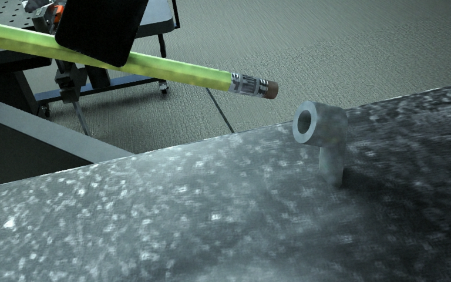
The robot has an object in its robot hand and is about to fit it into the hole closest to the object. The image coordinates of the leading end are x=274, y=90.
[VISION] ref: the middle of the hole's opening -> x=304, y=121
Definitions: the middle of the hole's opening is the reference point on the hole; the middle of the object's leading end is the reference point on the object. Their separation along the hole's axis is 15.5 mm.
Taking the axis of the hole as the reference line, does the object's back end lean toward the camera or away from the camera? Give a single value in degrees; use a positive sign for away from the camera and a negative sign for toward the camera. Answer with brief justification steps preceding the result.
If it were straight, the object would be seen about 63° from end-on
It's seen about 64° from end-on
Its back end leans 64 - 63 = 1° away from the camera, so its leading end points toward the camera
Final answer: 1
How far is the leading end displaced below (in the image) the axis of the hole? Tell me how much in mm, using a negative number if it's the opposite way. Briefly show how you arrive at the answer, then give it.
Leading end at x=274, y=90, hole at x=304, y=121
Gap along the axis ≈ 15.5 mm
Pushed straight in, it lands at x=309, y=98
Its miss has a component of 24.1 px up in the image
Scale that way ≈ 2.54 px/mm
Offset = 24.1 / 2.54 = 9.5 mm
Final answer: -9.5
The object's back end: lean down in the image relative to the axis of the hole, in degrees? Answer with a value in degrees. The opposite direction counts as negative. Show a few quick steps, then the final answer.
Leading end at x=274, y=90
50 mm back along its center line: x=144, y=65
If it were straight, that would be at x=145, y=62
The difference has a component of 2.5 px down in the image
At about 2.98 px/mm, that's 2.5 / 2.98 = 0.8 mm
Its back end leans asin(0.8 / 50) = 1° that way, so its leading end points up in the image
Final answer: 1
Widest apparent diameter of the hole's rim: 24 px
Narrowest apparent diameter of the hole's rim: 13 px
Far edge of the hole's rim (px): x=297, y=120
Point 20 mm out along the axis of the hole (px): x=259, y=113
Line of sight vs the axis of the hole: 58°
